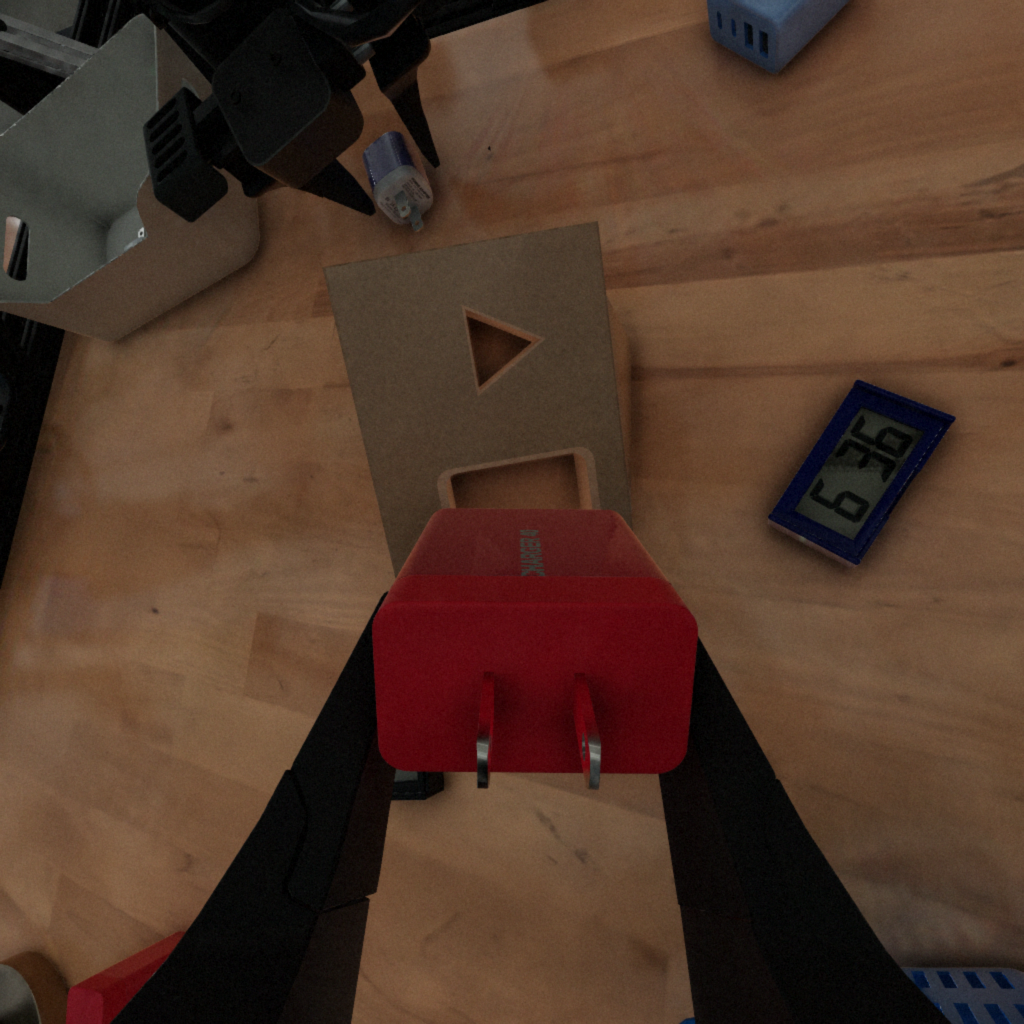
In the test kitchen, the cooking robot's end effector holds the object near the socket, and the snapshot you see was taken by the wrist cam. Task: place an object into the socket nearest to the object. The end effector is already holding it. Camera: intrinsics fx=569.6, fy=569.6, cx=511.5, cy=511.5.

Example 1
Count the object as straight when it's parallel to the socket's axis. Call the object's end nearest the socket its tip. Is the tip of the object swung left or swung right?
It's swung right.

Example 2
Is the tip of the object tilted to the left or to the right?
The tip is tilted to the right.

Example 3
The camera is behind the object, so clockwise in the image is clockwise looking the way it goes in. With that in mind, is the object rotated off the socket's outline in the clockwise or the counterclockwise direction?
It's rotated off in the clockwise direction.

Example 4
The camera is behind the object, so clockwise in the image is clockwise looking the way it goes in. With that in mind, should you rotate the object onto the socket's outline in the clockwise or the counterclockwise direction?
Rotate it in the counterclockwise direction.

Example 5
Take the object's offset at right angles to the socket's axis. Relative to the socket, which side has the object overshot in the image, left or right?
Left

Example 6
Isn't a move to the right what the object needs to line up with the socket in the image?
Yes
